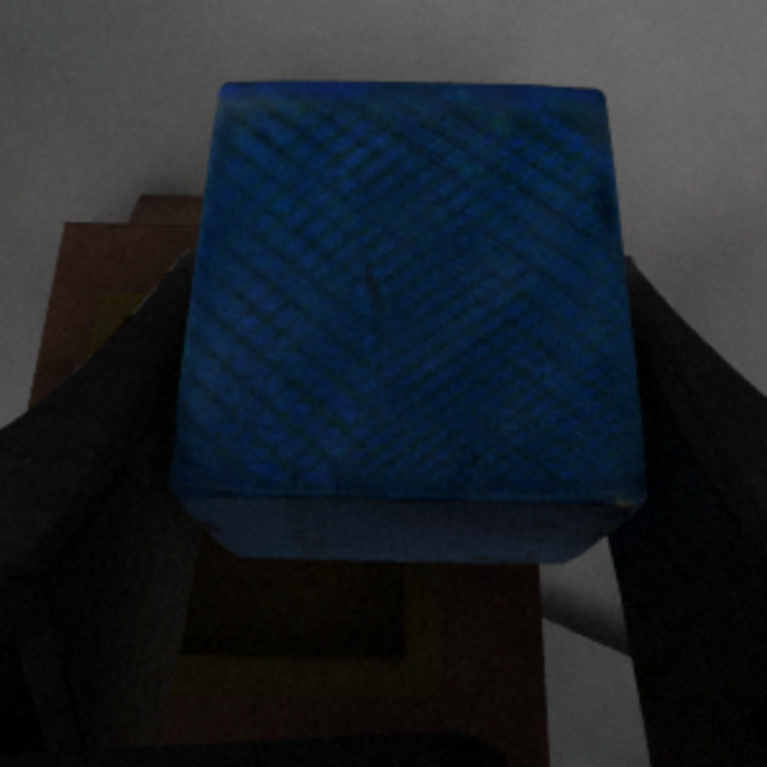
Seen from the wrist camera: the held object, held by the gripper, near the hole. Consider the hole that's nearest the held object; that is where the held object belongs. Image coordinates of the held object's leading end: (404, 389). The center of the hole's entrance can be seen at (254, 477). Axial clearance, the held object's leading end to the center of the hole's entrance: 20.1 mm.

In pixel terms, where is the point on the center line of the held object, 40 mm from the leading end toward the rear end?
(407, 296)
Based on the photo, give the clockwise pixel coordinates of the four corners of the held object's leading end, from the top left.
(262, 240), (550, 245), (571, 565), (231, 558)
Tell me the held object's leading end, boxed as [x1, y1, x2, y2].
[231, 240, 571, 565]
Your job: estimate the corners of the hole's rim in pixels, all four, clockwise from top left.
(122, 321), (410, 327), (407, 658), (70, 653)
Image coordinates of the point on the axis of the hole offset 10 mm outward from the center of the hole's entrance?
(247, 464)
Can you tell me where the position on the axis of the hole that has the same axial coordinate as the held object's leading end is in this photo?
(240, 451)
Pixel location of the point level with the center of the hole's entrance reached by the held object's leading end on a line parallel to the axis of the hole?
(400, 421)
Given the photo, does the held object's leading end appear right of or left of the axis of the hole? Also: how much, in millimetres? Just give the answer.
Right, 24.9 mm
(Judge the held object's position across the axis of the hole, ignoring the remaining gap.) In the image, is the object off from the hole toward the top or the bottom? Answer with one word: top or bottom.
top
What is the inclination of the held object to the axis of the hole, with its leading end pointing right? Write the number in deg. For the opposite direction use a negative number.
1
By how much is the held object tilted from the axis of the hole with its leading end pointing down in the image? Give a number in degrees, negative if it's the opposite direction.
0
